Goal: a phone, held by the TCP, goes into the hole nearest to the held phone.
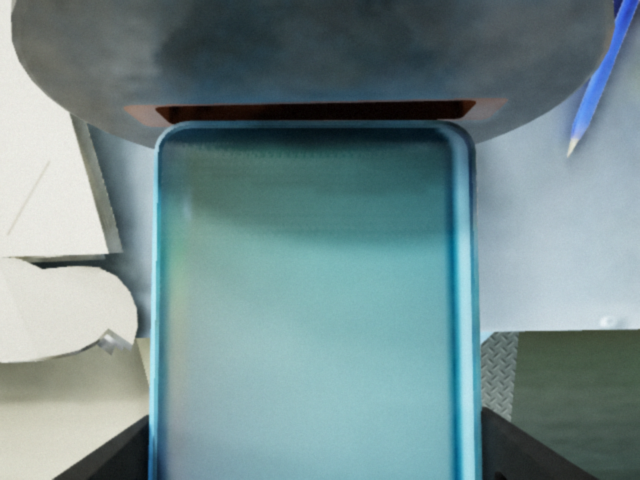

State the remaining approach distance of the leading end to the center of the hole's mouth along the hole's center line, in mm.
4.1 mm
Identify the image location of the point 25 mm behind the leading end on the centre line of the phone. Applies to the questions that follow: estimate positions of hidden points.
(315, 216)
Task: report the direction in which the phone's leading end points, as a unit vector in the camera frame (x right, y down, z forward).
[0.00, -1.00, 0.05]
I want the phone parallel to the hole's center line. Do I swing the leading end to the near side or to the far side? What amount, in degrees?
1 degree to the far side
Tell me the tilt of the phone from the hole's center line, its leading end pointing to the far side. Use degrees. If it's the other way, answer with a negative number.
-1
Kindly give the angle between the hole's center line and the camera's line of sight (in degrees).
69
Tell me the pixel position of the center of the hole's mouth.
(315, 113)
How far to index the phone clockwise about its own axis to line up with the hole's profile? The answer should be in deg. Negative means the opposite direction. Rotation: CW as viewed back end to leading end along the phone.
0
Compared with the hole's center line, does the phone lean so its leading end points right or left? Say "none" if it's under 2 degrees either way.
none
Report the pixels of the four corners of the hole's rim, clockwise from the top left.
(151, 106), (479, 99), (461, 119), (171, 124)
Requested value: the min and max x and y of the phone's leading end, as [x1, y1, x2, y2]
[169, 117, 461, 132]
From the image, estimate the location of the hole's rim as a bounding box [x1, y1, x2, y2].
[151, 99, 479, 124]
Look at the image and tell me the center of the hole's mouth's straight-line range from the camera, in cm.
11.7 cm
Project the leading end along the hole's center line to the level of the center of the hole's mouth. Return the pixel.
(315, 110)
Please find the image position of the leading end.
(315, 125)
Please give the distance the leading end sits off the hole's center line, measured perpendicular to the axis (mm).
1.7
